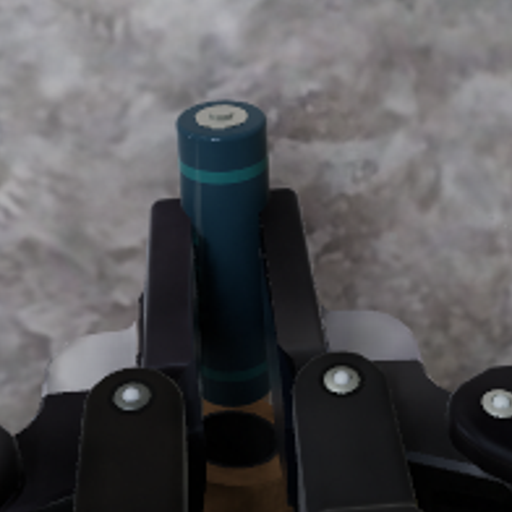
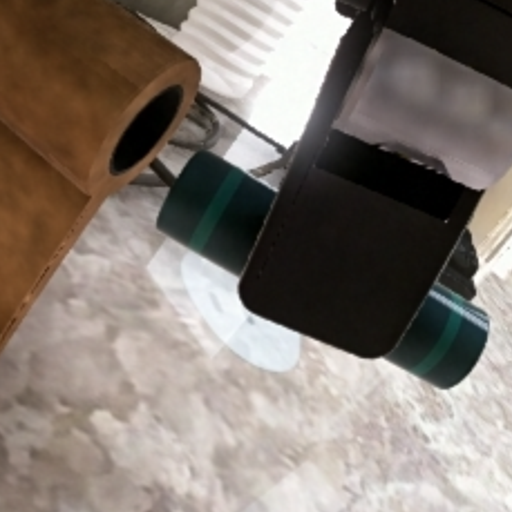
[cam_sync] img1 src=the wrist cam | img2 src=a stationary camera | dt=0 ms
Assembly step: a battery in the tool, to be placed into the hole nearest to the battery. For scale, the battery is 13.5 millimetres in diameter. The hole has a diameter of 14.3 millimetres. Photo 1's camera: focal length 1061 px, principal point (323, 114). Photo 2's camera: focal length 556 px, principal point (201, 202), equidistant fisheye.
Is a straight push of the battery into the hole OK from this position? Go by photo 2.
Not yet. Swing the battery's rear end 9 deg down in the image and 4 deg toward the camera, pivoting on its leading end. Shift the battery 0.37 cm up in the image and 0.18 cm toward the camera. Then push it straight in.

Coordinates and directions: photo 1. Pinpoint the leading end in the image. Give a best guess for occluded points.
(235, 383)

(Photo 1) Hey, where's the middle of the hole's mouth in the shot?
(234, 438)

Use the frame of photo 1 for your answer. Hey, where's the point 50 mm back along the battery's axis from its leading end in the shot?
(221, 113)

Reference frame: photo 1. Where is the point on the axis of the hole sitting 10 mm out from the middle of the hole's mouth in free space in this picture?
(239, 386)

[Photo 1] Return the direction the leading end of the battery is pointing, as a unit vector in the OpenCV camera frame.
[0.01, 0.90, 0.43]

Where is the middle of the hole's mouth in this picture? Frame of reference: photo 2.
(147, 131)

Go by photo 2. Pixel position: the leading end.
(175, 186)

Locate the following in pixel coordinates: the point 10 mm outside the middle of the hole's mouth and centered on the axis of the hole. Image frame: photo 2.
(201, 173)

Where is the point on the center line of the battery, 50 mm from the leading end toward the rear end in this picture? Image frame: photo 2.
(466, 352)

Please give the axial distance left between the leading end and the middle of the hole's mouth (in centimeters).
0.79 cm

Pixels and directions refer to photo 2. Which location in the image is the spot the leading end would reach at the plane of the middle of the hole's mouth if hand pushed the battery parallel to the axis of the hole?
(134, 153)

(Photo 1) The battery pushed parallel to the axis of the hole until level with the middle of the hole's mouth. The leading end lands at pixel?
(231, 423)

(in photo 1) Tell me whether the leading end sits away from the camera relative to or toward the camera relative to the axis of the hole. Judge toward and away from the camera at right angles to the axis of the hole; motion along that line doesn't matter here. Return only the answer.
Away

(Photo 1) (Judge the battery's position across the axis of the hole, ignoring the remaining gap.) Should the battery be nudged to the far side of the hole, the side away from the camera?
No
